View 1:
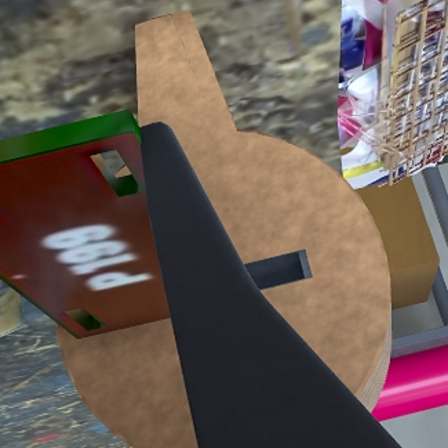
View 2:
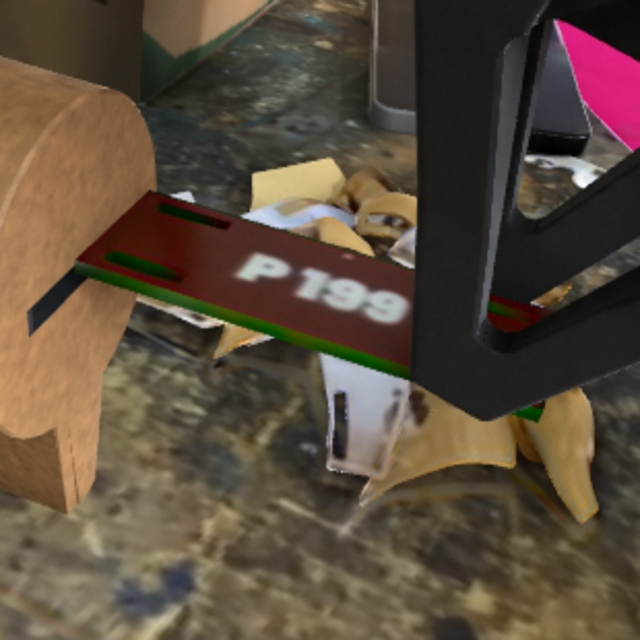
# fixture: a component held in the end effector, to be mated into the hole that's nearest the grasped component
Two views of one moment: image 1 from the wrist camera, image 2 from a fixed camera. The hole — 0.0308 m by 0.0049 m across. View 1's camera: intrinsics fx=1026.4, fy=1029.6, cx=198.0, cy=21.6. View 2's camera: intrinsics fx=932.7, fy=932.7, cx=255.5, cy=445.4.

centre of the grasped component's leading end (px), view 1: [153, 314]
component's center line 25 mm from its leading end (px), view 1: [121, 277]

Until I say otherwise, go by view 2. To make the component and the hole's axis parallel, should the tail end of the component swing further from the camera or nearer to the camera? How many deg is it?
0°
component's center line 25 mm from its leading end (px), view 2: [242, 268]
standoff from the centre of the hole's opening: 0.1 mm
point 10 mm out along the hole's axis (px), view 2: [132, 290]

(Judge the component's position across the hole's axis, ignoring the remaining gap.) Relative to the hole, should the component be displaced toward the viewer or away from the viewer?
Toward the viewer
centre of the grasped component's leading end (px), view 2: [114, 229]
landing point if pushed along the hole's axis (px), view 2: [113, 228]

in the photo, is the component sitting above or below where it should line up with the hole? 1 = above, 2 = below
1

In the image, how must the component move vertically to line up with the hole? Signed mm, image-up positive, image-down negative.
-9.2 mm
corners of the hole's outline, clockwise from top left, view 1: [132, 292], [298, 251], [304, 278], [137, 319]
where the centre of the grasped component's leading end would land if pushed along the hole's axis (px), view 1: [153, 314]

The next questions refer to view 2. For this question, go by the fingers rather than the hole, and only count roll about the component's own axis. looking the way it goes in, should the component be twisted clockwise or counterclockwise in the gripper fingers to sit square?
counterclockwise

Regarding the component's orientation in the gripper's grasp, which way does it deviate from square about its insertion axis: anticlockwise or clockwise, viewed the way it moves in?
Clockwise
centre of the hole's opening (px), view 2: [79, 273]
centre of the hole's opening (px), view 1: [217, 285]

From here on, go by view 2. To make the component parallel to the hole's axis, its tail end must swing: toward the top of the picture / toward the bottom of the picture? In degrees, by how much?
1° down

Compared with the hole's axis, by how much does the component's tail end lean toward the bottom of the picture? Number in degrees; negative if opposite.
-1
